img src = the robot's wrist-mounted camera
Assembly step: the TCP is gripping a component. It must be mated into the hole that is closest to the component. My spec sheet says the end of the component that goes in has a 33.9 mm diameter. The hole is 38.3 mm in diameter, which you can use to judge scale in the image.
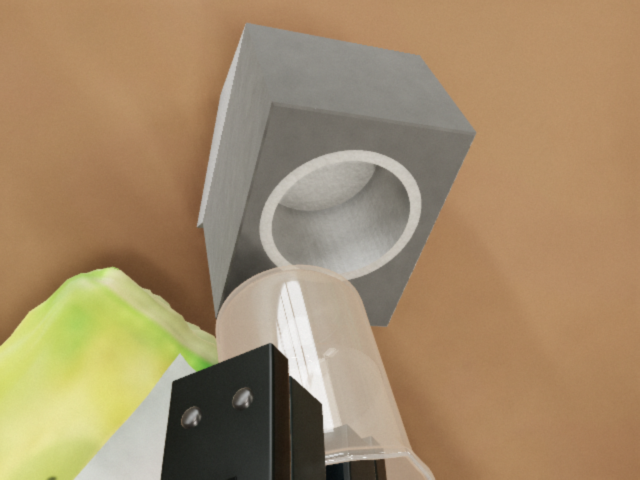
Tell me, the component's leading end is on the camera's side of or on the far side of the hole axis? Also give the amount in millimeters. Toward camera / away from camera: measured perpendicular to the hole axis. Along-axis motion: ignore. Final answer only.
Camera's side, 5.5 mm

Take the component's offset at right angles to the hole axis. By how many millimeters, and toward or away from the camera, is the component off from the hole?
5.5 mm toward the camera.

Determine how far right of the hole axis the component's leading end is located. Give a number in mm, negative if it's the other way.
-19.5

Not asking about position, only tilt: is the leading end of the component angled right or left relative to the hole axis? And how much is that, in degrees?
Right, 1°
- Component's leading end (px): [288, 312]
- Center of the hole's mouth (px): [341, 221]
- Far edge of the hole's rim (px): [355, 270]
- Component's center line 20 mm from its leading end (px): [303, 381]
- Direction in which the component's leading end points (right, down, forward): [-0.19, -0.64, 0.74]
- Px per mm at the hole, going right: 3.7
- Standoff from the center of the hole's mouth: 31.4 mm
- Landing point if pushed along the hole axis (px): [267, 228]
